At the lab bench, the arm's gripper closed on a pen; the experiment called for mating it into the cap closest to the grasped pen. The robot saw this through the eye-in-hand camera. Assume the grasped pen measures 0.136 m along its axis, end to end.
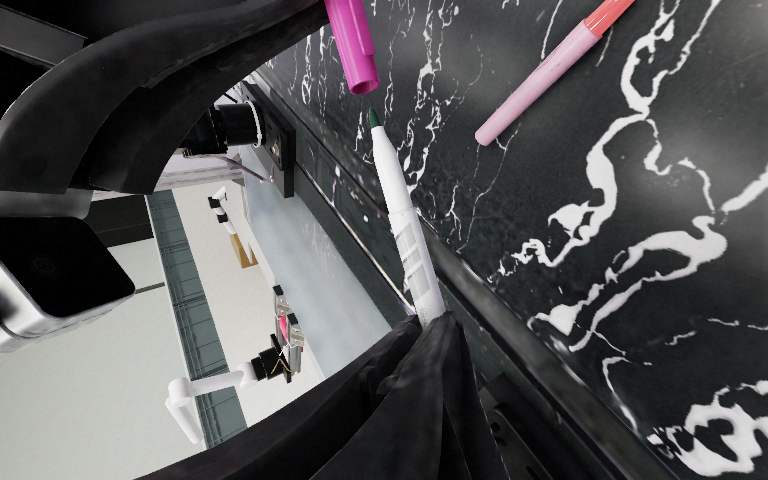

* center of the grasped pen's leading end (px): (370, 108)
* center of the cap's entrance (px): (365, 87)
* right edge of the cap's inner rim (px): (378, 83)
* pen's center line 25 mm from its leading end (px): (392, 179)
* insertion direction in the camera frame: [-0.27, -0.96, -0.08]
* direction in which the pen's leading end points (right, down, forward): [-0.29, -0.95, -0.10]
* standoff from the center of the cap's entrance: 8.3 mm
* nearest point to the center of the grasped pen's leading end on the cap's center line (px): (371, 111)
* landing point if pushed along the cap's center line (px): (364, 83)
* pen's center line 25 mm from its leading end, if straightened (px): (390, 180)
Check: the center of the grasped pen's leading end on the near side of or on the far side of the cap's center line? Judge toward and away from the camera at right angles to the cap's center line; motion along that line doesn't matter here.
near side
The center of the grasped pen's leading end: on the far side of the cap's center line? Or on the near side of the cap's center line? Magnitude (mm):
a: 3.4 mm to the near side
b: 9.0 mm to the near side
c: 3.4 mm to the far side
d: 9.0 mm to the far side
a
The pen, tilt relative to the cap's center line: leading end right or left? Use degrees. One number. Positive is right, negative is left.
-1
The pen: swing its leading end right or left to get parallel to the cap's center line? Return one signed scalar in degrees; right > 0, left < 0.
1
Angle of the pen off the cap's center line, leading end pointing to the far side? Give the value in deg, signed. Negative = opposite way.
-1
